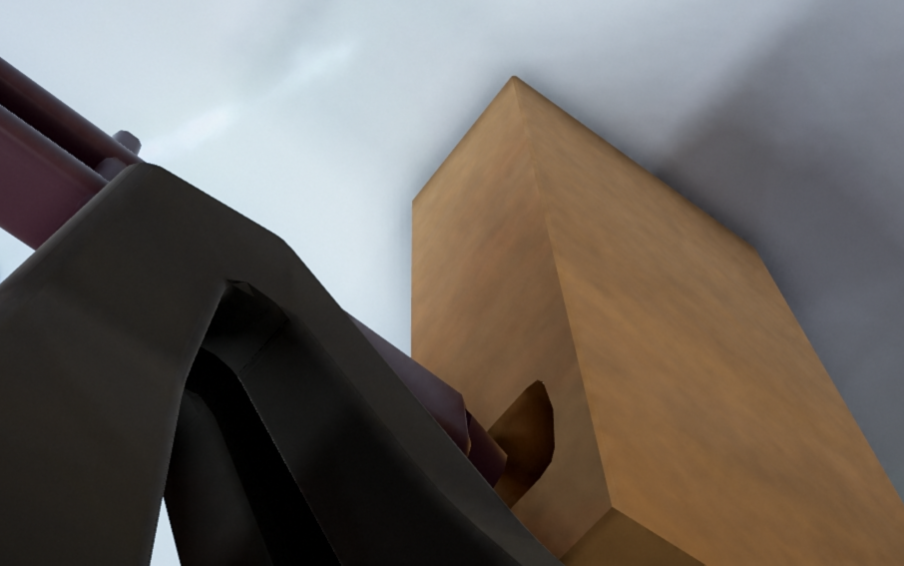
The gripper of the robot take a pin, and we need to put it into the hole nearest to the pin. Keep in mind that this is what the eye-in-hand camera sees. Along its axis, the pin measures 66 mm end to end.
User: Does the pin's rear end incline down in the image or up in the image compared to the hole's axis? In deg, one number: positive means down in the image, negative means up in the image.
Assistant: -3
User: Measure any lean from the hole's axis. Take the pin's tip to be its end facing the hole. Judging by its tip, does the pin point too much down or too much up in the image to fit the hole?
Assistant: down
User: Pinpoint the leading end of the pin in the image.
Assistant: (484, 476)
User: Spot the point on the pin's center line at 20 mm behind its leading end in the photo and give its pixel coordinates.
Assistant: (295, 345)
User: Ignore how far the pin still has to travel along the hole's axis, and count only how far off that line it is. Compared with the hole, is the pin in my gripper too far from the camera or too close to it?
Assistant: It's too far from the camera.
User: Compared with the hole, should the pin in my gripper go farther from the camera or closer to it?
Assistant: It should go closer to the camera.
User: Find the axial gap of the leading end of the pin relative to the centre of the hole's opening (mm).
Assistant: 0.4
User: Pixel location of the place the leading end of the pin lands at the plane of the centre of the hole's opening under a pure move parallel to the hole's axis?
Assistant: (487, 478)
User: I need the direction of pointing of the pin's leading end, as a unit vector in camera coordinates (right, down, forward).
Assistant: [0.76, 0.57, 0.32]
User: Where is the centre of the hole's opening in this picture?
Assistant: (512, 451)
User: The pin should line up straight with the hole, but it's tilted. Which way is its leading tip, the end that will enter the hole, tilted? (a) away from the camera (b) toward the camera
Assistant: a
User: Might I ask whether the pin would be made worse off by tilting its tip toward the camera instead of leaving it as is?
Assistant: No
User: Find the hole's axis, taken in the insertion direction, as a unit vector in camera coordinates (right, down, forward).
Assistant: [0.81, 0.53, 0.25]
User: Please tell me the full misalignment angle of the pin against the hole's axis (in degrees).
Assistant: 6
